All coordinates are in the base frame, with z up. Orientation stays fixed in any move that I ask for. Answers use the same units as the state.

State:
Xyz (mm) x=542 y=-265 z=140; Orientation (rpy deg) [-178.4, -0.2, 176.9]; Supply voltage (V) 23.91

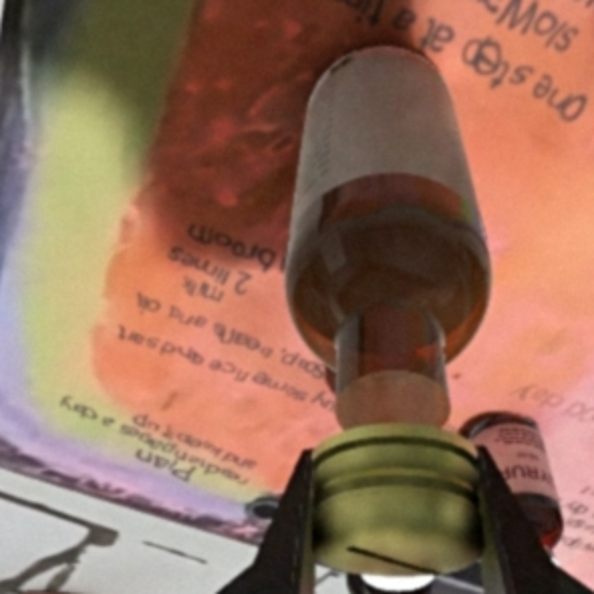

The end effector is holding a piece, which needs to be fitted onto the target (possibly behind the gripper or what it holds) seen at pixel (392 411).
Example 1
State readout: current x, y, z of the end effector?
x=542 y=-265 z=140
